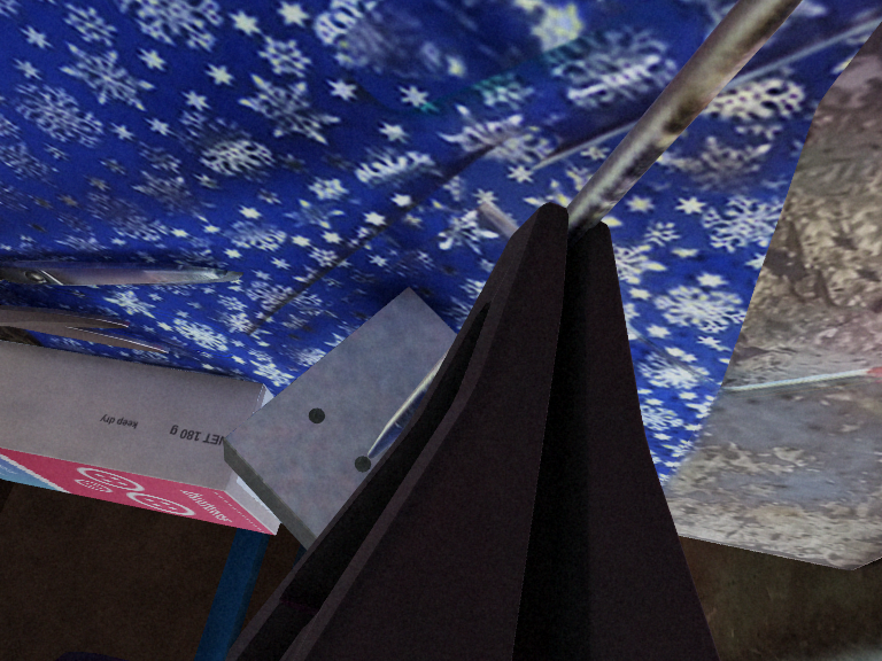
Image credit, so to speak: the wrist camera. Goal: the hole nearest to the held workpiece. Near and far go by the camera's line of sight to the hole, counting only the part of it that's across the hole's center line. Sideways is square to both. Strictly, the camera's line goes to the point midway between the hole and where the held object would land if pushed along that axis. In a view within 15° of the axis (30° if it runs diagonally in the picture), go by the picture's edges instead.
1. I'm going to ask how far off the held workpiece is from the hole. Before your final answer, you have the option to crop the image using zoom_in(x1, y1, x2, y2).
zoom_in(310, 400, 430, 520)
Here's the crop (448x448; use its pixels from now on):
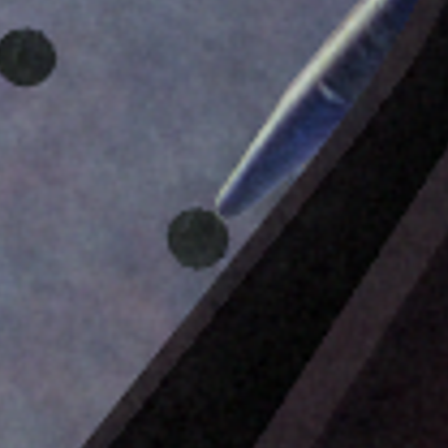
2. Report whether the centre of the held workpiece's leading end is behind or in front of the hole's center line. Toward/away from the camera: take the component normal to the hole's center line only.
in front
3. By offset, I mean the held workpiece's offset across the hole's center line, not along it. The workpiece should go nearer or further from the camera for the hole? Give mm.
Further, 2.7 mm.
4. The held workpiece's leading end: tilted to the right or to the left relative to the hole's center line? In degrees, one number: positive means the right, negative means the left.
-3
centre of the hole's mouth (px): (198, 238)
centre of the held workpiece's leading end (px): (227, 209)
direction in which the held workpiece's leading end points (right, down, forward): [-0.29, 0.38, 0.88]
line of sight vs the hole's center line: 16°
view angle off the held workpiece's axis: 18°
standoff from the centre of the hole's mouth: 20.1 mm
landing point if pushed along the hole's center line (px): (189, 270)
